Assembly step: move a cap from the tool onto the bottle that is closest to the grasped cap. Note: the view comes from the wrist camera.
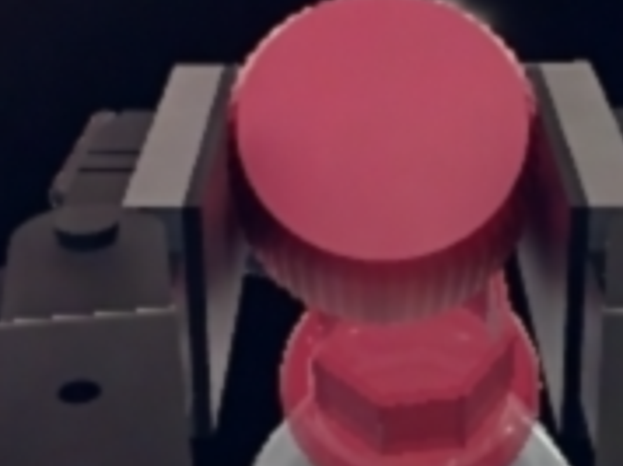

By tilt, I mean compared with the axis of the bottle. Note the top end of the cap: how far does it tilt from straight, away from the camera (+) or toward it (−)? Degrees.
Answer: -15.5°

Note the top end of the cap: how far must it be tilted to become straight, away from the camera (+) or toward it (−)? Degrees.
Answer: 15.5°

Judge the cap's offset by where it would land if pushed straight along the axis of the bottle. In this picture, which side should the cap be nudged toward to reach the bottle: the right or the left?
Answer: It should be nudged toward the right.

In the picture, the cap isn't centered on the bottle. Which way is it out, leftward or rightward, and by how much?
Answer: Leftward, 2.5 mm
